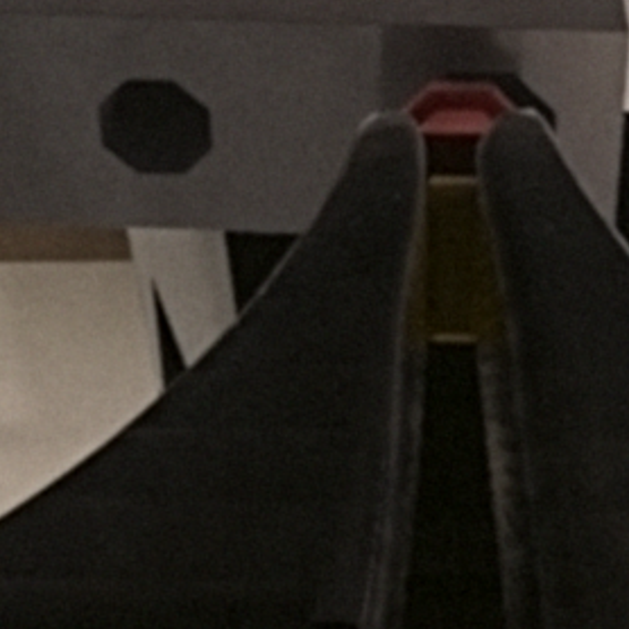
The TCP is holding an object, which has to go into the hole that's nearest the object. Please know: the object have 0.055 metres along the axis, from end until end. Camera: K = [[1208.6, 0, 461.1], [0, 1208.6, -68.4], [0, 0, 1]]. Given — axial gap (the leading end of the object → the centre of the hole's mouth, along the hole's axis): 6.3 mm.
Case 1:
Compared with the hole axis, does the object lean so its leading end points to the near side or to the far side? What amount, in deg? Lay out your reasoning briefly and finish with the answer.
If it were straight, the object would be seen about 35° from end-on
It's seen about 11° from end-on
Its back end leans 35 - 11 = 24° to the near side, so its leading end points to the far side
=> Far side, 24 deg
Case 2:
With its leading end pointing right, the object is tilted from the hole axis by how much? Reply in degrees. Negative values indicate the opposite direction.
0
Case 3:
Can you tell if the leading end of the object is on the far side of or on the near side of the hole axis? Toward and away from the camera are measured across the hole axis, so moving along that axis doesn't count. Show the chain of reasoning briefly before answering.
Leading end at (460, 150), hole at (479, 137)
Gap along the axis ≈ 6.3 mm
Pushed straight in, it lands at (461, 124)
Its miss has a component of 12.8 px to the near side
Scale that way ≈ 5.97 px/mm
Offset = 12.8 / 5.97 = 2.1 mm
=> Near side
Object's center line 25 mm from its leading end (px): (457, 192)
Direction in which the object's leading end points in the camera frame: [0.01, -0.01, 1.00]
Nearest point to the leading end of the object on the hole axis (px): (478, 164)
